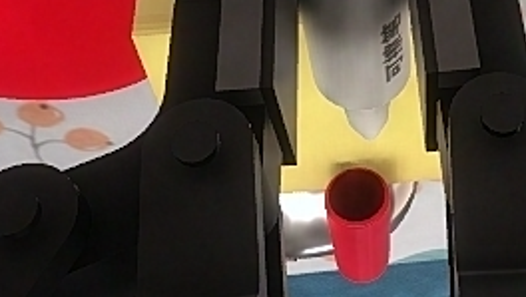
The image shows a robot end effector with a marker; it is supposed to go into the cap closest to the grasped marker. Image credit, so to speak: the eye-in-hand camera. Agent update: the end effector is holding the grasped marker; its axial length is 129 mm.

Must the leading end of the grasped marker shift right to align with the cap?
No
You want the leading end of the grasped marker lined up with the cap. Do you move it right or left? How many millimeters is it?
Left, 3.9 mm
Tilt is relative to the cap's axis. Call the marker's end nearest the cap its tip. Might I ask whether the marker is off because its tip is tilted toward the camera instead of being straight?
No
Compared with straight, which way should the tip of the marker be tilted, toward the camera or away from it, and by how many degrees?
Toward the camera, 3°
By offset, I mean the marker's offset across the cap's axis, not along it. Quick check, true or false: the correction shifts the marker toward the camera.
False
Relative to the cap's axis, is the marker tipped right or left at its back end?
Left
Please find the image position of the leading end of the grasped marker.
(370,134)
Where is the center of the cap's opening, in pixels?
(356,195)
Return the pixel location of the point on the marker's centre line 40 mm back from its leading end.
(356,23)
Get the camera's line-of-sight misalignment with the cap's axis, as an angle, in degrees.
26 degrees
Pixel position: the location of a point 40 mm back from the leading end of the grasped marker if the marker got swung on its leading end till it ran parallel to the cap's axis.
(362,13)
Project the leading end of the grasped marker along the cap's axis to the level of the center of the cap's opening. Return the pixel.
(374,207)
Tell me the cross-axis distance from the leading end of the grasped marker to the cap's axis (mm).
5.4 mm
